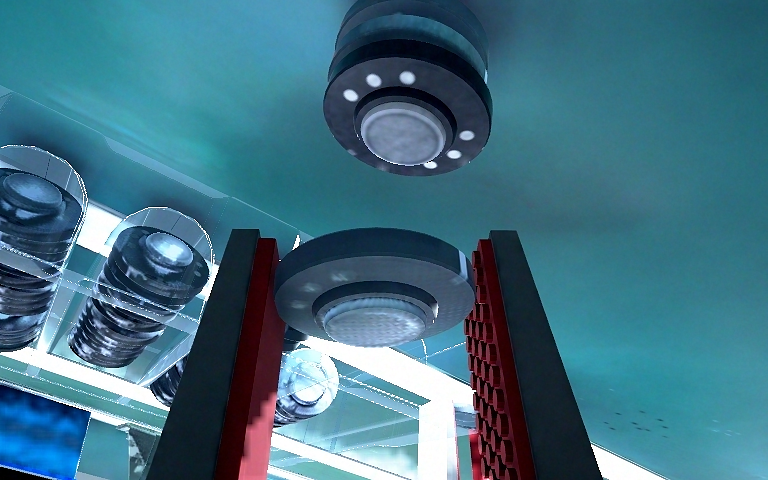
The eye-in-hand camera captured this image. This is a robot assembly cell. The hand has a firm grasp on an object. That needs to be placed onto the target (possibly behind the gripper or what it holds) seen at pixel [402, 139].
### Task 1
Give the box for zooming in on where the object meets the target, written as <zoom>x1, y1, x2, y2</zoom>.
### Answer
<zoom>190, 60, 550, 420</zoom>
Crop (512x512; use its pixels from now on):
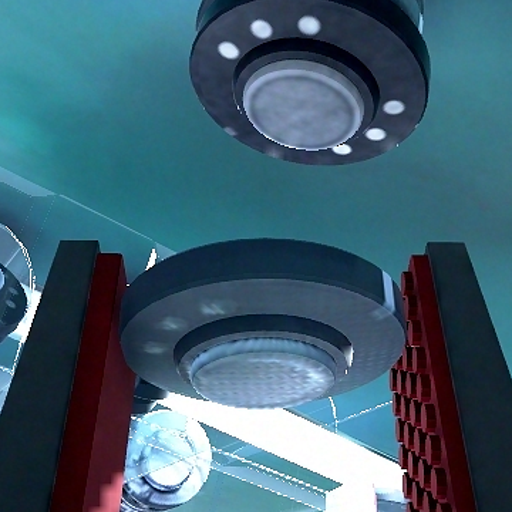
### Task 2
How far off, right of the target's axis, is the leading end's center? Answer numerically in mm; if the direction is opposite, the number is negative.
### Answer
0.4
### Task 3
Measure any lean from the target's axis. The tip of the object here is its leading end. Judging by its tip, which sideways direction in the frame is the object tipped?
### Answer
Left
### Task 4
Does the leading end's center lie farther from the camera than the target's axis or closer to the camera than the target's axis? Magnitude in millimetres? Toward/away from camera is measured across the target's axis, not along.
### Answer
farther, 1.9 mm
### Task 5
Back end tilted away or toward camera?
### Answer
toward
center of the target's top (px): (301, 113)
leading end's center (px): (262, 314)
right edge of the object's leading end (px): (399, 319)
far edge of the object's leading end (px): (250, 373)
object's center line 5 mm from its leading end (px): (263, 349)
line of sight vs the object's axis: 61.5 deg
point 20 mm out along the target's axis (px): (278, 224)
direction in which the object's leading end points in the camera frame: [-0.02, -0.84, 0.54]
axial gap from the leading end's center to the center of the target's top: 32.8 mm
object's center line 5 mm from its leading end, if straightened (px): (255, 349)
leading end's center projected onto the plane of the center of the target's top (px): (302, 122)
